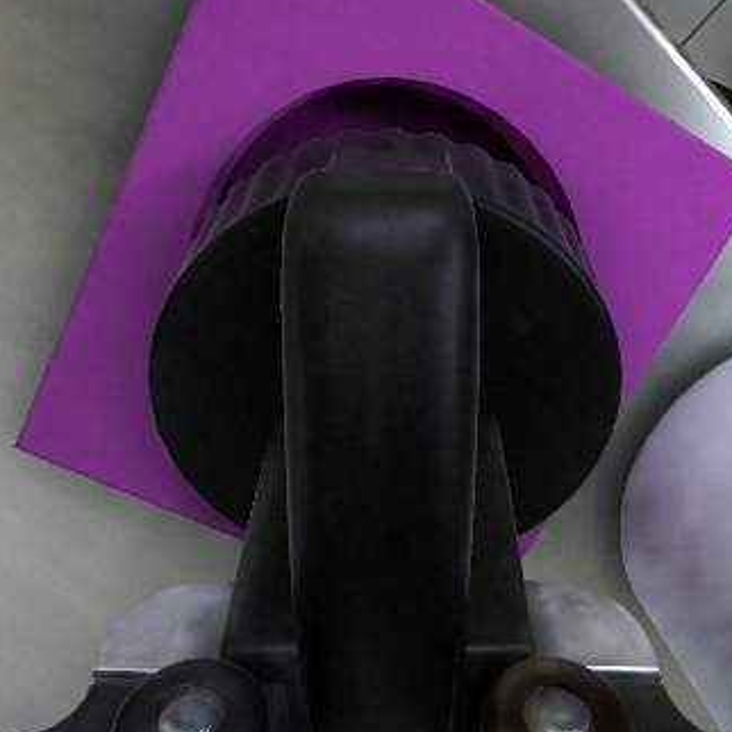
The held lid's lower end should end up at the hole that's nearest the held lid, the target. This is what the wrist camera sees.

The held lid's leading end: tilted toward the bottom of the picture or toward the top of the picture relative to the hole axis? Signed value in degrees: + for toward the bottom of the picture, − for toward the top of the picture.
-16
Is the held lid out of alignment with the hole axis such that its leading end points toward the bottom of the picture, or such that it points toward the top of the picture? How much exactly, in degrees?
up, 16 degrees
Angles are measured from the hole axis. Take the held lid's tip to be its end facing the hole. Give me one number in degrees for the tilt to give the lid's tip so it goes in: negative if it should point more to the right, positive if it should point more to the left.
+4°
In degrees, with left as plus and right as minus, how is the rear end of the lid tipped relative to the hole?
+4°
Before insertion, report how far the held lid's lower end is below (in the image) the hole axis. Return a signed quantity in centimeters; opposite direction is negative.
+0.55
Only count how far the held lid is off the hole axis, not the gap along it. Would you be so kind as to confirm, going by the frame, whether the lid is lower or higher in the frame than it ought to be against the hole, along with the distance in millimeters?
Lower, 5.5 mm
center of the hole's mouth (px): (390, 293)
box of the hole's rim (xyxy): [187, 78, 584, 471]
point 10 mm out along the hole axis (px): (393, 306)
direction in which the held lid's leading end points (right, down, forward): [-0.01, -0.60, 0.80]
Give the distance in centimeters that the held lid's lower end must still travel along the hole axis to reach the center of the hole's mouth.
Unclear from nearly end-on: probably 0.00 to 1.50 cm. A side view would help.
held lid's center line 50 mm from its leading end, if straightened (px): (418, 458)
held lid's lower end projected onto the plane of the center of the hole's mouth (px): (386, 324)
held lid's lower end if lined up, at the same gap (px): (393, 306)
